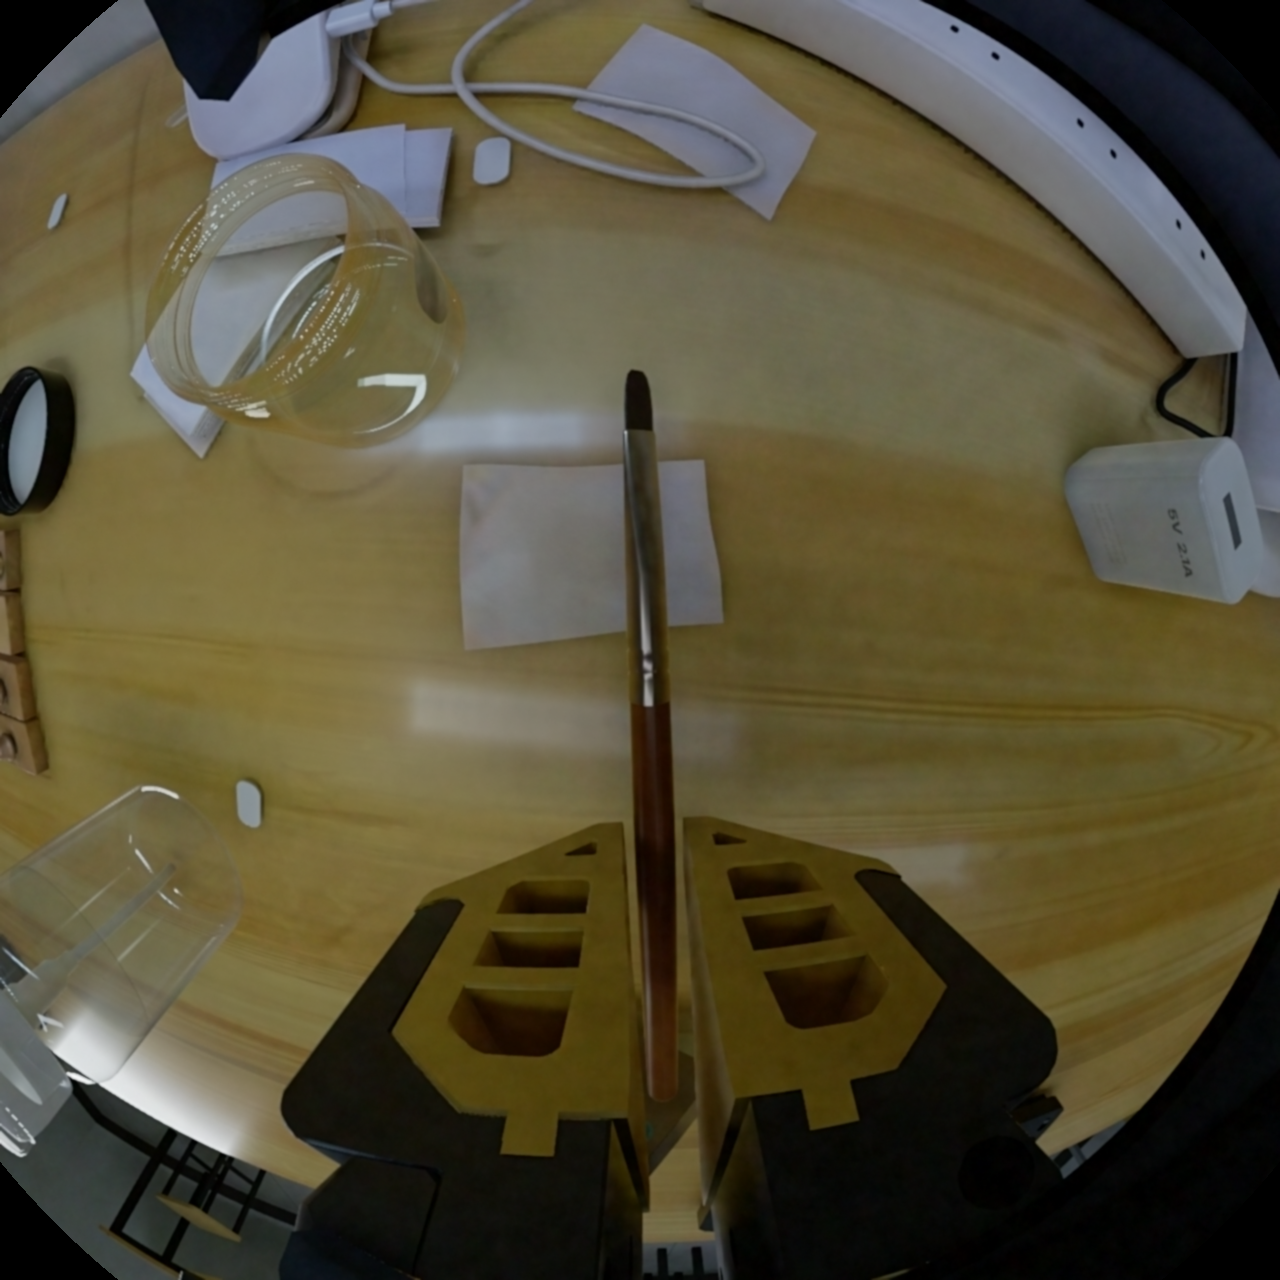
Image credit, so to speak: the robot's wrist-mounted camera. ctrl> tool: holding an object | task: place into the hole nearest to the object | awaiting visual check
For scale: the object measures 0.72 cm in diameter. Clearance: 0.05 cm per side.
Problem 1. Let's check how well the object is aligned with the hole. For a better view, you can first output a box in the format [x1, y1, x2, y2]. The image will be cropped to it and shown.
[570, 1010, 720, 1160]
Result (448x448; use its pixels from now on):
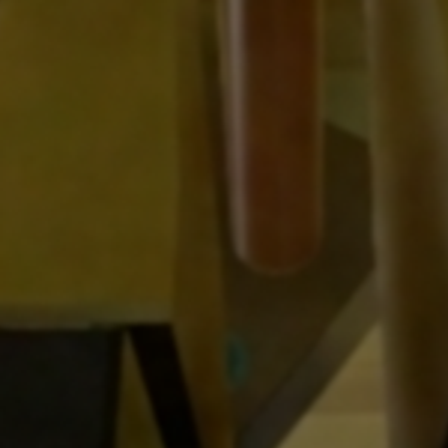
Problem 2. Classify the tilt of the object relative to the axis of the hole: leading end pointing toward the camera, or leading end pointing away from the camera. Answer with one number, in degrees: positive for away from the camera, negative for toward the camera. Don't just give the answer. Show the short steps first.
Leading end at (277, 249)
30 mm back along its center line: (271, 56)
If it were straight, that would be at (335, 39)
The difference has a component of 25.3 px toward the camera
At about 9.8 px/mm, that's 25.3 / 9.8 = 2.6 mm
Its rear end leans asin(2.6 / 30) = 5° that way, so its leading end points away from the camera
So: 5
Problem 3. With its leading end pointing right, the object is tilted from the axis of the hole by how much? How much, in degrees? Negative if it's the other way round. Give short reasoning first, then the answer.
Leading end at (277, 249)
30 mm back along its center line: (271, 56)
If it were straight, that would be at (335, 39)
The difference has a component of 58.0 px left
At about 13.8 px/mm, that's 58.0 / 13.8 = 4.2 mm
Its rear end leans asin(4.2 / 30) = 8° that way, so its leading end points right
So: 8
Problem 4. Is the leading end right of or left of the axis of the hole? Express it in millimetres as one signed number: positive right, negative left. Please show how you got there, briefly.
Leading end at (277, 249), hole at (194, 360)
Gap along the axis ≈ 18.8 mm
Pushed straight in, it lands at (247, 349)
Its miss has a component of 48.8 px right
Scale that way ≈ 11.13 px/mm
Offset = 48.8 / 11.13 = 4.4 mm
So: 4.4
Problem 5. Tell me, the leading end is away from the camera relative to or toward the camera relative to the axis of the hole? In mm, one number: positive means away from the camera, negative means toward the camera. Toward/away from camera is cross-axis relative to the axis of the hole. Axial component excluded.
2.5
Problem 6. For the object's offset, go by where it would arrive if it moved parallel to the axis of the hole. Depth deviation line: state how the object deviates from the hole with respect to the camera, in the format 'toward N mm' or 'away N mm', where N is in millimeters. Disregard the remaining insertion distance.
away 2.5 mm
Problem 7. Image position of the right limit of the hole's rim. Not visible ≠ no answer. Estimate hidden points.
(239, 370)
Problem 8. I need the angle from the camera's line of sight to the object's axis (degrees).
30°
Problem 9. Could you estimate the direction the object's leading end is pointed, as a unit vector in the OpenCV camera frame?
[0.04, 0.97, 0.25]
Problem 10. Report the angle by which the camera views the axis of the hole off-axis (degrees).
30°
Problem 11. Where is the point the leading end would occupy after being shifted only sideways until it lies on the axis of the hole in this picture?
(219, 260)
